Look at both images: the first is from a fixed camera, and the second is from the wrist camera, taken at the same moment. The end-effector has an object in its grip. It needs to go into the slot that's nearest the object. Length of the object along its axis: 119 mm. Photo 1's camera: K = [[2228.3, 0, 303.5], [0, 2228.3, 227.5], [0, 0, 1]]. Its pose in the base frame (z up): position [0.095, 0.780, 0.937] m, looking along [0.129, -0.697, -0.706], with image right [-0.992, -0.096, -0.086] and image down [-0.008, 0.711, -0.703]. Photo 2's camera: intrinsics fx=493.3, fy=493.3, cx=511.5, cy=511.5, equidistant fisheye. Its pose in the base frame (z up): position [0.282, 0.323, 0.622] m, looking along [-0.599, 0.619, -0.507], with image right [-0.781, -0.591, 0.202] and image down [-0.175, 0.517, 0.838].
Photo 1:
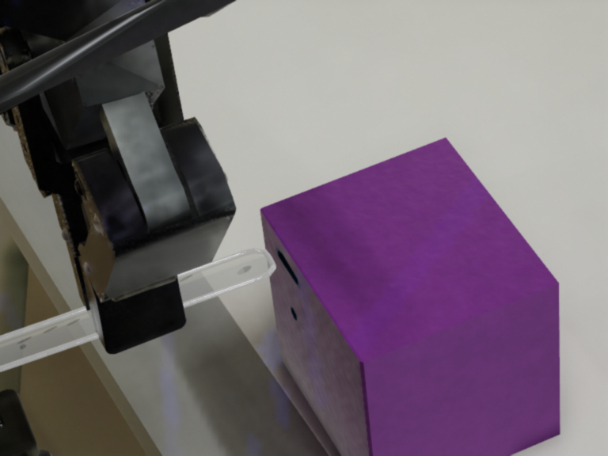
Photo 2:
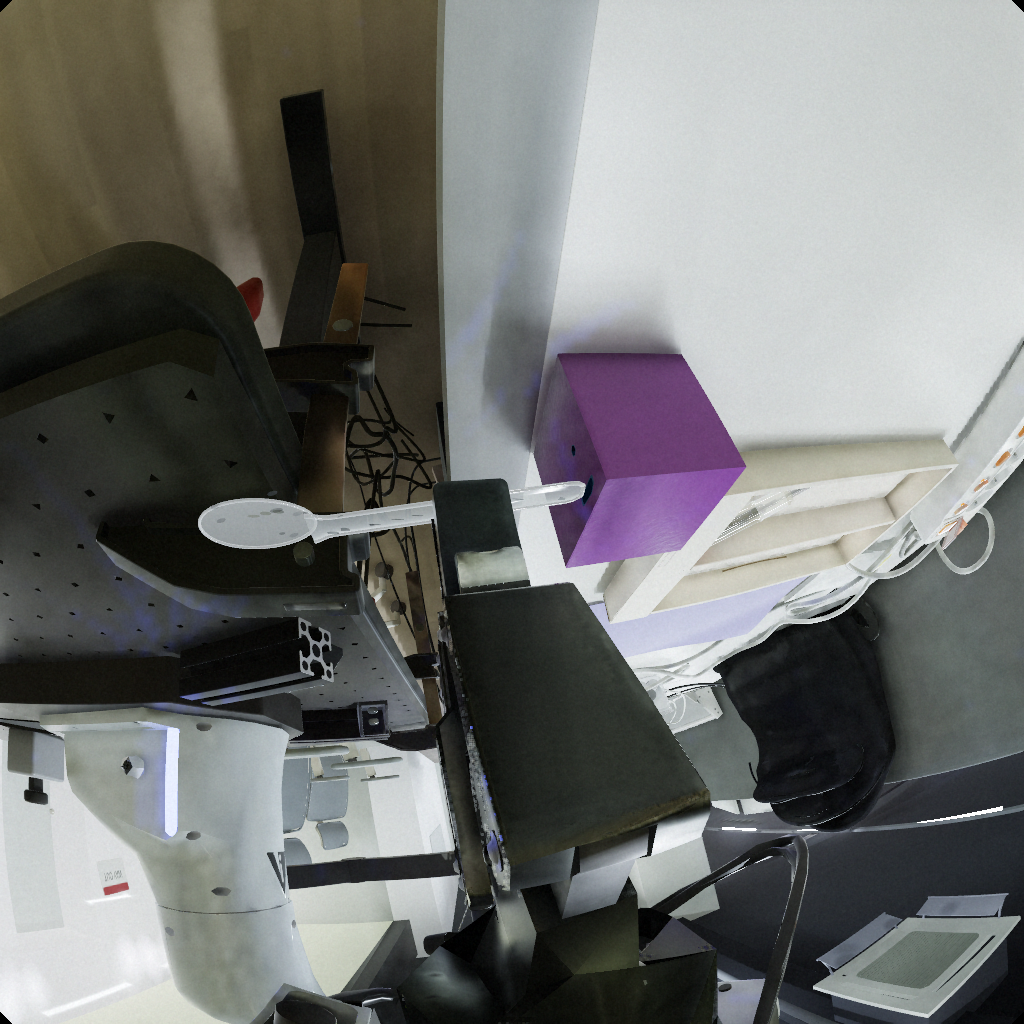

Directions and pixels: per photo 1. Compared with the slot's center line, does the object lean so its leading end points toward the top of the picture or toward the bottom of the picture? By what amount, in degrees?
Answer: Down, 1.1°
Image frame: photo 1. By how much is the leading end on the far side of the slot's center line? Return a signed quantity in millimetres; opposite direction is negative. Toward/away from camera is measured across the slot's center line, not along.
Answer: 1
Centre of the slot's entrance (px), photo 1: (287, 266)
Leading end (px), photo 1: (271, 257)
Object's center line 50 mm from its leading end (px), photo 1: (82, 326)
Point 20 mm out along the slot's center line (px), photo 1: (213, 295)
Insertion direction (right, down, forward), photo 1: [0.91, -0.35, 0.24]
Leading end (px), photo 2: (583, 491)
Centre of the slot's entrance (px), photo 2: (587, 492)
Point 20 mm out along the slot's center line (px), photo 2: (528, 498)
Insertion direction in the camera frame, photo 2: [0.97, -0.11, 0.21]
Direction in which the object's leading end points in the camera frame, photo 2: [0.97, -0.12, 0.22]
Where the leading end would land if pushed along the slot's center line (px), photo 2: (591, 490)
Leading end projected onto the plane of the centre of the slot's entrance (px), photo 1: (281, 253)
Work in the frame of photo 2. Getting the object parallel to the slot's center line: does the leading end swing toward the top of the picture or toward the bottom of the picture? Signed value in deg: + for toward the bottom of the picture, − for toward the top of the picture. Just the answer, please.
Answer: 0.5
